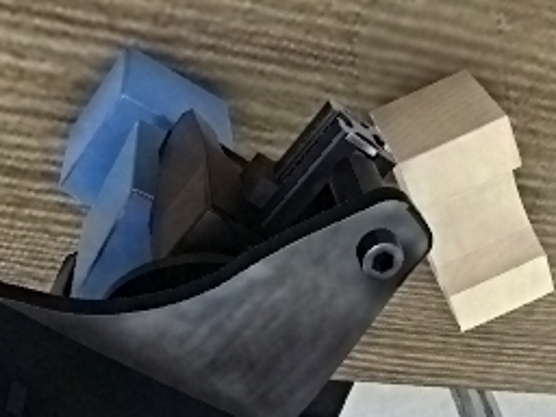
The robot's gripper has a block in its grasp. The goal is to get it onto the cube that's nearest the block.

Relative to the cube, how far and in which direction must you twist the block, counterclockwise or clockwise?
Twist it 6° clockwise.
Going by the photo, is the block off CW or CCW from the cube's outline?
It's off 6° CCW.
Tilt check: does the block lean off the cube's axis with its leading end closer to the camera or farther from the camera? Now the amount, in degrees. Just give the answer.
1° farther
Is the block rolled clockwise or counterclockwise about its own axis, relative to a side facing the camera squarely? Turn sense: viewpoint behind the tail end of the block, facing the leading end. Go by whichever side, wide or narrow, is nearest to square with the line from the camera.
clockwise
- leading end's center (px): (169, 200)
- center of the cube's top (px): (145, 174)
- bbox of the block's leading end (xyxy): [79, 116, 262, 274]
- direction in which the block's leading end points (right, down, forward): [0.00, -0.42, 0.91]
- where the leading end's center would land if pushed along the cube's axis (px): (168, 175)
